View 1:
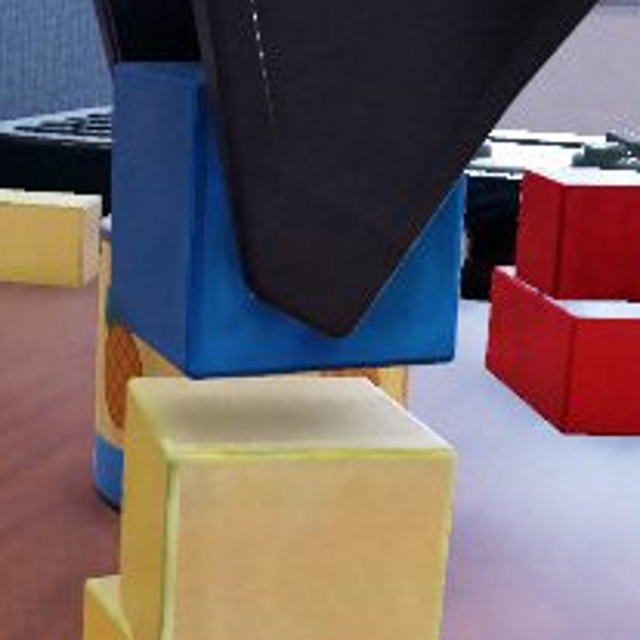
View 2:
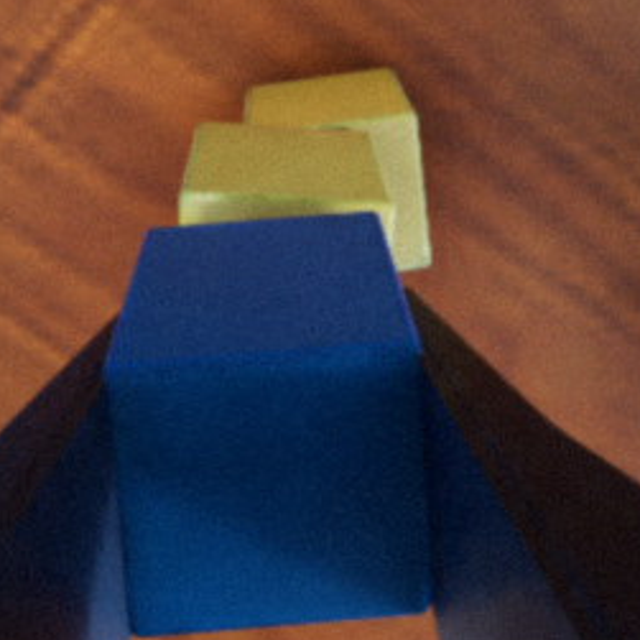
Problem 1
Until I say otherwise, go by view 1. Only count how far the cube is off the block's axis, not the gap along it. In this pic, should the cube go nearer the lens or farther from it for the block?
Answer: Farther
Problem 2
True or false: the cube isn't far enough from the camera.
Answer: True
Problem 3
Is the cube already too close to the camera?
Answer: Yes
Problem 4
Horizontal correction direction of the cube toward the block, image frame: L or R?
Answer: R
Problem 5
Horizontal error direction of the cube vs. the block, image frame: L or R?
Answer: L
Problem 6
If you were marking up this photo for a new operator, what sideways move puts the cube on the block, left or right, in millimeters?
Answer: Right, 1.1 mm
